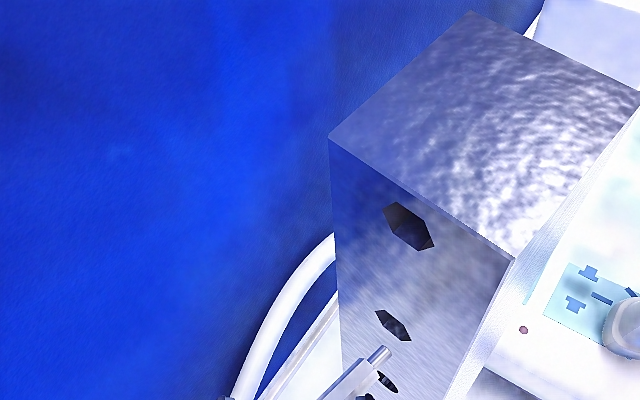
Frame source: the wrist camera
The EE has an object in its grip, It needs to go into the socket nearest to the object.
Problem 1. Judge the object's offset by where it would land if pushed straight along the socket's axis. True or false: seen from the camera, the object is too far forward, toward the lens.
False
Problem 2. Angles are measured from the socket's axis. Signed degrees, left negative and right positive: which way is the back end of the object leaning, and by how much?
-4°
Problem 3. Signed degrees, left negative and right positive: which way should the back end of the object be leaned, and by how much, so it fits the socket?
+4°
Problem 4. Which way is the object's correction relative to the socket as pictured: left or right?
Left
